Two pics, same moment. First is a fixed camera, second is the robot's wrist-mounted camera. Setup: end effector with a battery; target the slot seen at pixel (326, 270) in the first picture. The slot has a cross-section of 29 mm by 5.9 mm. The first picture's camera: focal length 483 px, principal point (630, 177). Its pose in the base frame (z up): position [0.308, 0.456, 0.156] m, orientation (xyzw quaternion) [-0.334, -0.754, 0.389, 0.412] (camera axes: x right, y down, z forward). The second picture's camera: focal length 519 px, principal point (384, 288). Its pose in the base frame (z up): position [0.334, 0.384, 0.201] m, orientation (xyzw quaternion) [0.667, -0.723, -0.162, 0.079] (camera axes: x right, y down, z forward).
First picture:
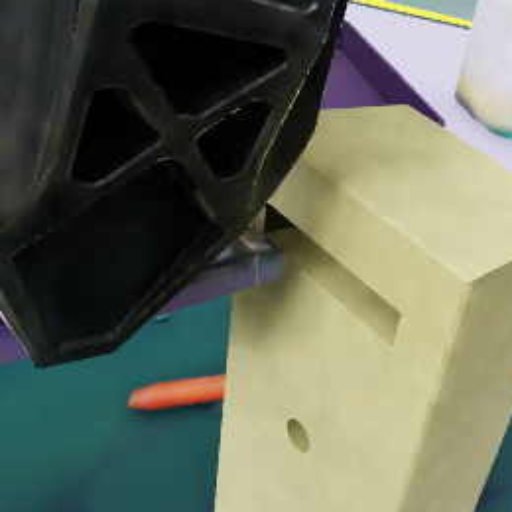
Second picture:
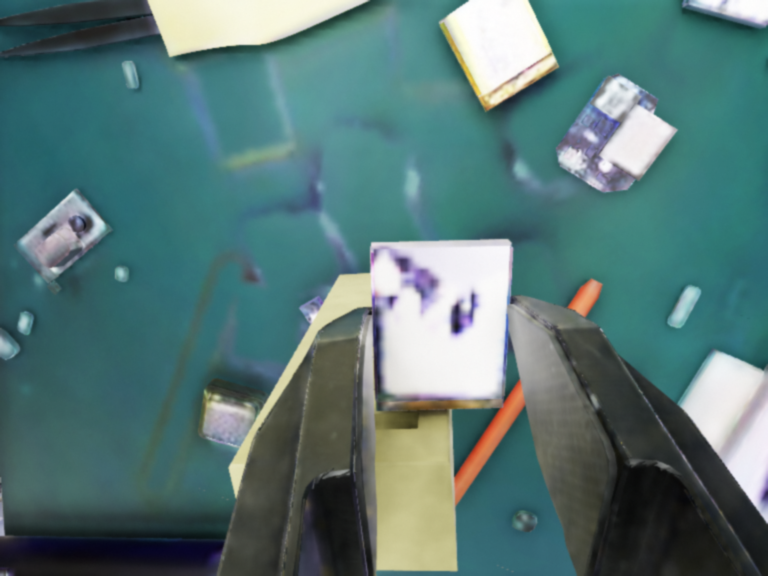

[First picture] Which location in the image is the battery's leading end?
(233, 223)
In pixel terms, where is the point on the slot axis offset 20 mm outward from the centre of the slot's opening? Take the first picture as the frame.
(131, 340)
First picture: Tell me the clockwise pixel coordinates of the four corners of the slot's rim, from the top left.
(266, 201), (401, 313), (392, 347), (262, 234)
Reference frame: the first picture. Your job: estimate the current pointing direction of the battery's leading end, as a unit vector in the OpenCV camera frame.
[0.50, -0.17, 0.85]
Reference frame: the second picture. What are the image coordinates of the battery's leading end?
(438, 405)
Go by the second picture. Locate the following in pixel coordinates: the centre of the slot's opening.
(351, 422)
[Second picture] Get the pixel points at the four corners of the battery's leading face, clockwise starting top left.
(375, 401), (498, 398), (503, 409), (375, 412)
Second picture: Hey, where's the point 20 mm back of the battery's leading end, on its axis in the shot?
(439, 319)
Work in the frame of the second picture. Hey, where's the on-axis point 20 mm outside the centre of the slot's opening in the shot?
(340, 338)
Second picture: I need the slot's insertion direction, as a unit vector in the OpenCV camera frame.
[0.10, 0.94, 0.33]
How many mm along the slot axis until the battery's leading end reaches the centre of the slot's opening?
1.7 mm
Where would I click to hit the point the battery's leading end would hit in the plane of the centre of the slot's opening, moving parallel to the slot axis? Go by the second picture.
(438, 411)
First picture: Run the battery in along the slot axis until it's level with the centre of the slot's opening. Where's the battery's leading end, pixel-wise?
(246, 220)
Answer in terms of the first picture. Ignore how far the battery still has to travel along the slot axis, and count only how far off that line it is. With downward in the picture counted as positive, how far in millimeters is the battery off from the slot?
-10.2 mm
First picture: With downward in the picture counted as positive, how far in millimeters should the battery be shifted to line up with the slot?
+10.2 mm
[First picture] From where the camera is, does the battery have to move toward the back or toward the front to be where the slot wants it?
front
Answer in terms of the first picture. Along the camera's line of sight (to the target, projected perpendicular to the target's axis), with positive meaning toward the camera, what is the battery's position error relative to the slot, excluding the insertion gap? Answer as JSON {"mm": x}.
{"mm": -16.2}
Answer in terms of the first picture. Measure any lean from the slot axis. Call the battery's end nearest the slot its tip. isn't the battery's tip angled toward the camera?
yes
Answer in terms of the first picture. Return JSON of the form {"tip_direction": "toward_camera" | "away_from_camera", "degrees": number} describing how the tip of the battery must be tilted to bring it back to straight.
{"tip_direction": "away_from_camera", "degrees": 4.0}
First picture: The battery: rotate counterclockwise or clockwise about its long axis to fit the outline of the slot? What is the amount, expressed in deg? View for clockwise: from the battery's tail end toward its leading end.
6.8° clockwise
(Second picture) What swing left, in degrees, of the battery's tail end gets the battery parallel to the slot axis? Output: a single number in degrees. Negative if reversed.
+4.3
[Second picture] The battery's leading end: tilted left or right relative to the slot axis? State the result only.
left
